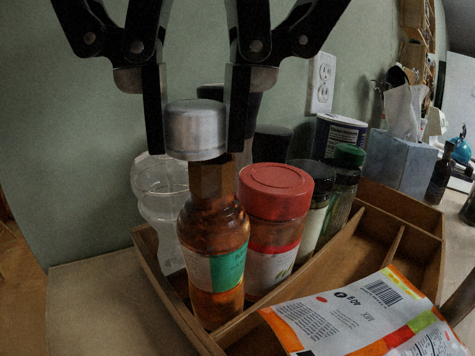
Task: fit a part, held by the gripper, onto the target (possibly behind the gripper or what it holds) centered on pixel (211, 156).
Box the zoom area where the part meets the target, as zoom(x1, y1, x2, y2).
zoom(150, 80, 280, 210)
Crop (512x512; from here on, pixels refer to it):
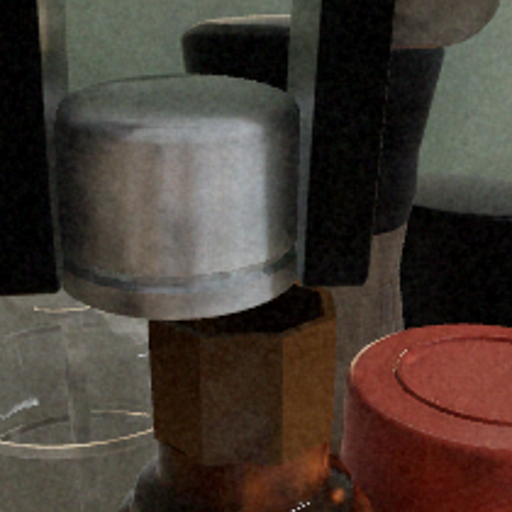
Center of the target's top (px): (242, 303)
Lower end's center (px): (178, 262)
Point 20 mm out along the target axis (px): (243, 143)
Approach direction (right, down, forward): [-0.04, 0.90, 0.44]
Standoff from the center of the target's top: 6.0 mm
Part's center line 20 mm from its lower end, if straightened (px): (175, 94)
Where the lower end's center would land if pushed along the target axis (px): (179, 308)
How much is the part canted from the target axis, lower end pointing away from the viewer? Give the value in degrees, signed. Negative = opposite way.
7.3
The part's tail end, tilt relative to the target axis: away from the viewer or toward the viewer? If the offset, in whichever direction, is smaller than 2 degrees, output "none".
Toward
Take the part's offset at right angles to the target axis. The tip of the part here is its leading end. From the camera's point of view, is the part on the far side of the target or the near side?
The near side
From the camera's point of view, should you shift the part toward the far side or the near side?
The far side
